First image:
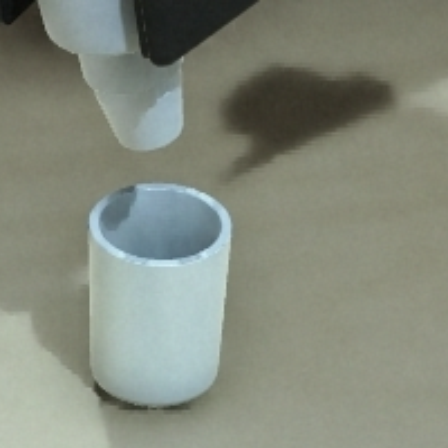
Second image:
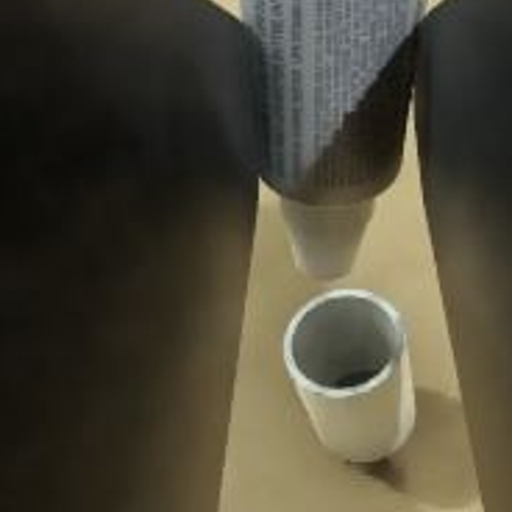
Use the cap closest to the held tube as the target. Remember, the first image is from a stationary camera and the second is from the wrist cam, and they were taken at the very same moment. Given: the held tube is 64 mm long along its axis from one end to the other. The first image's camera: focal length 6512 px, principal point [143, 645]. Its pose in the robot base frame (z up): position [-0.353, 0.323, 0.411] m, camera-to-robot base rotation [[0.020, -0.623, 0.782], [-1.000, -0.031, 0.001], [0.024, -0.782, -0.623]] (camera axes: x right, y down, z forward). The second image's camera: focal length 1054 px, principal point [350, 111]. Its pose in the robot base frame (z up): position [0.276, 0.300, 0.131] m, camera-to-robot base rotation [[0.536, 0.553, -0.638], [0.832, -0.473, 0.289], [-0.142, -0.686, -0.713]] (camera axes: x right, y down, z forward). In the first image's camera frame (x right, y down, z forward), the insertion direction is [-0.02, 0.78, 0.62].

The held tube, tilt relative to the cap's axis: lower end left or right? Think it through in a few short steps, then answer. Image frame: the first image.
Lower end at [151, 135]
10 mm back along its center line: [131, 56]
If it were straight, that would be at [153, 54]
The difference has a component of 22.4 px left
At about 9.77 px/mm, that's 22.4 / 9.77 = 2.3 mm
Its tail end leans asin(2.3 / 10) = 13° that way, so its lower end points right
So: right
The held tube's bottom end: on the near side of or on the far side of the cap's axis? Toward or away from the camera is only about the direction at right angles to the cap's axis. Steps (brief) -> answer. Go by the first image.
The first image: lower end at [151, 135], cap at [160, 224]
The second image: lower end at [325, 262], cap at [343, 340]
Let g be the gap along the axis, d the offset away from the first image's camera, and s the offset to the right in the first image
s ≈ -1.2 mm
In the first image it looks 9.1 mm out along the axis: 0.82 g + 0.57 d = 9.1
In the second image it looks 9.0 mm out along the axis: 0.54 g - 0.8 d - 0.28 s = 9.0
Solving: g = 12.7 mm, d = -2.3 mm
So: near side
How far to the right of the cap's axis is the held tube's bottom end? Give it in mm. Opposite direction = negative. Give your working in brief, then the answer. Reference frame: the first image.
Lower end at [151, 135], cap at [160, 224]
Gap along the axis ≈ 12.7 mm
Pushed straight in, it lands at [148, 236]
Its miss has a component of 11.3 px left
Scale that way ≈ 9.55 px/mm
Offset = 11.3 / 9.55 = 1.2 mm
So: -1.2
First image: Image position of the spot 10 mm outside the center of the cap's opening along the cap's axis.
[162, 145]
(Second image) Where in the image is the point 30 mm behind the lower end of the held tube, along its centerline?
[333, 46]
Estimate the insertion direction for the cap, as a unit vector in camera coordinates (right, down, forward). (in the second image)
[0.14, 0.69, 0.71]
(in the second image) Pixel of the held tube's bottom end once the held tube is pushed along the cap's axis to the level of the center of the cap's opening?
[341, 323]
